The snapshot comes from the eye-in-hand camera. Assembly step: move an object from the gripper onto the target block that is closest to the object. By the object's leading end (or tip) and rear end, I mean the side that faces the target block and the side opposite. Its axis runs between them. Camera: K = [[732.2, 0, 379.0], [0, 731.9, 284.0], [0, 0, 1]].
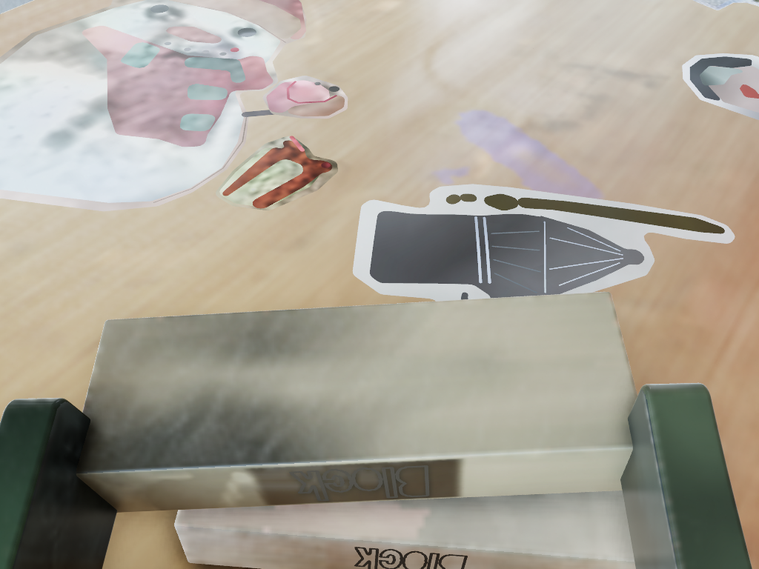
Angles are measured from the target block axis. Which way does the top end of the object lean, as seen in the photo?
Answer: Left
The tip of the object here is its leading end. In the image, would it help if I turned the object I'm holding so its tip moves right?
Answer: No
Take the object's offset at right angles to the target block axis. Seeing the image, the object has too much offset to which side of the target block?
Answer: The left
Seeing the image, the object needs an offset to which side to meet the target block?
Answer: The right
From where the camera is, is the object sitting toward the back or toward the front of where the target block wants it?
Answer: front
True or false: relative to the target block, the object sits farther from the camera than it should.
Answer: False
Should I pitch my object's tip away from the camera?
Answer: No.
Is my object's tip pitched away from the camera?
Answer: Yes.
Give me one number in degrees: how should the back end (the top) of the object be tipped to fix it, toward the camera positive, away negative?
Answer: -7°
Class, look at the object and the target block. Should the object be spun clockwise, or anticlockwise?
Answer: clockwise
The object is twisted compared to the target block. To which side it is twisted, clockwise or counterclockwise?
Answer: Counterclockwise
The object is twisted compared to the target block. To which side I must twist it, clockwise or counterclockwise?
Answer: Clockwise
